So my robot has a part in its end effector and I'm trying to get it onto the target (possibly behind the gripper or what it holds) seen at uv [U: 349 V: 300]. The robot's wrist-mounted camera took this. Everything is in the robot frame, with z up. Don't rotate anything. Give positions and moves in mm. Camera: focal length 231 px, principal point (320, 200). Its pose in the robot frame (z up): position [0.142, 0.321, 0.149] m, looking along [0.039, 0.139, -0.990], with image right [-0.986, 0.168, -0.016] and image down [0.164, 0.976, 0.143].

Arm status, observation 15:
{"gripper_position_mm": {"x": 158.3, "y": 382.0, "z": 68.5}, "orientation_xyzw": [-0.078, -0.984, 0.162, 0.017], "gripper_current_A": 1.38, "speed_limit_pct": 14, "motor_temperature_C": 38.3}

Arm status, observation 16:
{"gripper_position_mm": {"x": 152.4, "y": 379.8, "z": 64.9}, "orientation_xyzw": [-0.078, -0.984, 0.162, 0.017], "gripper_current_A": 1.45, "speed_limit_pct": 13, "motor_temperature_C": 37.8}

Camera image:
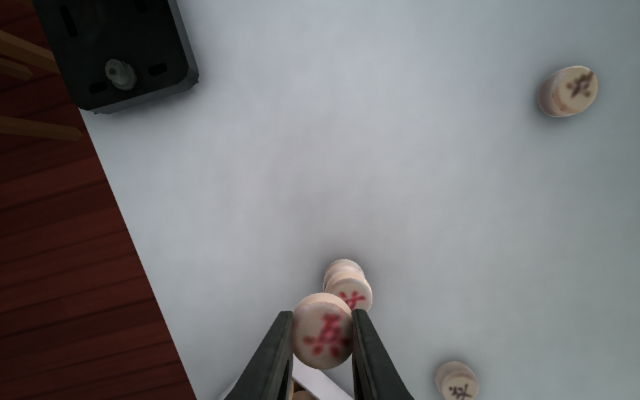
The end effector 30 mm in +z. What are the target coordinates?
{"x": 152.4, "y": 379.8, "z": 94.9}

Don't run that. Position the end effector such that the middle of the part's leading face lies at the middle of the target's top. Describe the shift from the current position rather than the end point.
{"x": -12.9, "y": 10.8, "z": -30.6}

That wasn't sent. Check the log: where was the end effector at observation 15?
{"x": 158.3, "y": 382.0, "z": 68.5}
